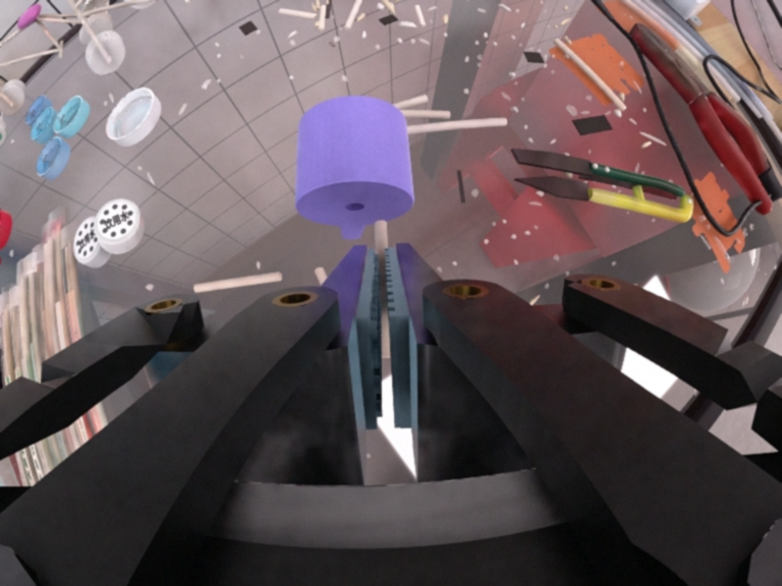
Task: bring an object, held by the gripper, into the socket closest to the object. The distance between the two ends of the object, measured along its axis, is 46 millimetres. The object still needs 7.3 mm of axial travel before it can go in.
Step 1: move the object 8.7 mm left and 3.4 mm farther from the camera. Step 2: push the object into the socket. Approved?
Yes. It's already straight, so go ahead.
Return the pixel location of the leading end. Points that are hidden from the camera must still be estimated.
(380, 221)
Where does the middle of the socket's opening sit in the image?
(354, 207)
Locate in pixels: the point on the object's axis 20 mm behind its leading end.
(383, 278)
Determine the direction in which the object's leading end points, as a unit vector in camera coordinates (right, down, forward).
[-0.05, -0.99, 0.16]
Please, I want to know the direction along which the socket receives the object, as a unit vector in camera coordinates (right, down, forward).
[-0.06, -0.99, 0.14]
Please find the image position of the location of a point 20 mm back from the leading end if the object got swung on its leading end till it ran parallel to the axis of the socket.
(384, 278)
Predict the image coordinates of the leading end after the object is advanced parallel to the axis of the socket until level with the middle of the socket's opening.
(379, 202)
